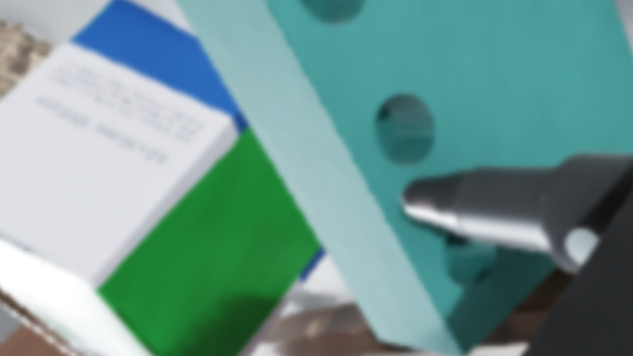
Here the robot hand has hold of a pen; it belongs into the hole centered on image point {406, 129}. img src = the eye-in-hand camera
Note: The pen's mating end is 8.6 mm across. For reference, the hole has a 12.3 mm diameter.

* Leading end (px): [404, 196]
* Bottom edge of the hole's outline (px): [406, 166]
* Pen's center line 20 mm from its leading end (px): [495, 204]
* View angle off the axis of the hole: 35.6°
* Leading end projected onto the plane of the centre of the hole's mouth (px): [366, 195]
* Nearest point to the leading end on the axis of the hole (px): [443, 127]
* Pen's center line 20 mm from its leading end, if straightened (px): [488, 199]
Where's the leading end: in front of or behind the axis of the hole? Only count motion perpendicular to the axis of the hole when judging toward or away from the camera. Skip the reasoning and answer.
In front
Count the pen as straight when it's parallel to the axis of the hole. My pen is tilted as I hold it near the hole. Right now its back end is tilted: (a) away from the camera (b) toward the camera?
a
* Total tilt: 4.1°
